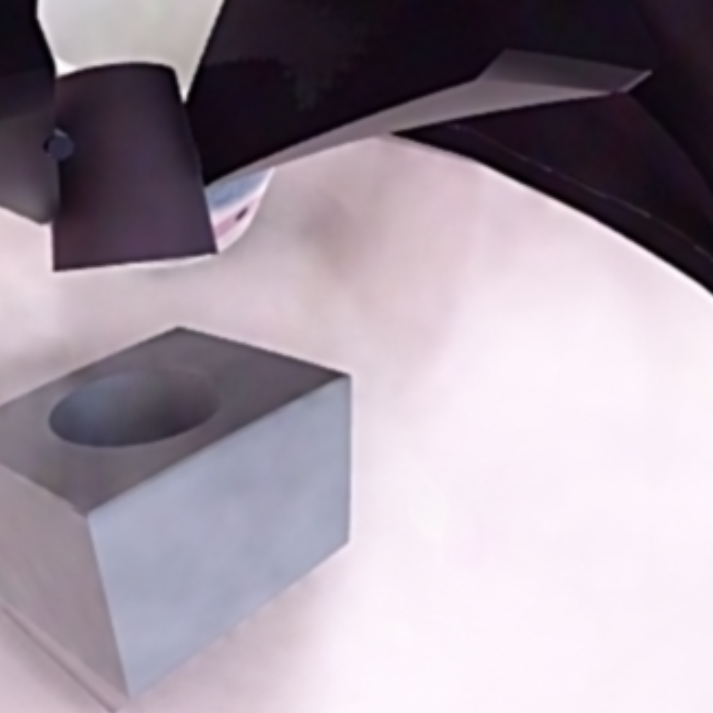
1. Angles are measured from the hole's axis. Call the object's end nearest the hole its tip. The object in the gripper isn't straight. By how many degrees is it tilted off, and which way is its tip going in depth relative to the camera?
12°, tip toward the camera

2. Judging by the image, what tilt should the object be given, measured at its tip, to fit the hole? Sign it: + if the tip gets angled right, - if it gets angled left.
3°

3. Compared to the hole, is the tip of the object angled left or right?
Left.

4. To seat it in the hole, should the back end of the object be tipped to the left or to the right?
left

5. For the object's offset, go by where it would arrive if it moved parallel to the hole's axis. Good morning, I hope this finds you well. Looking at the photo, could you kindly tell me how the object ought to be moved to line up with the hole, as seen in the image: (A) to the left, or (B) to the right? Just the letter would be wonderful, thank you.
A
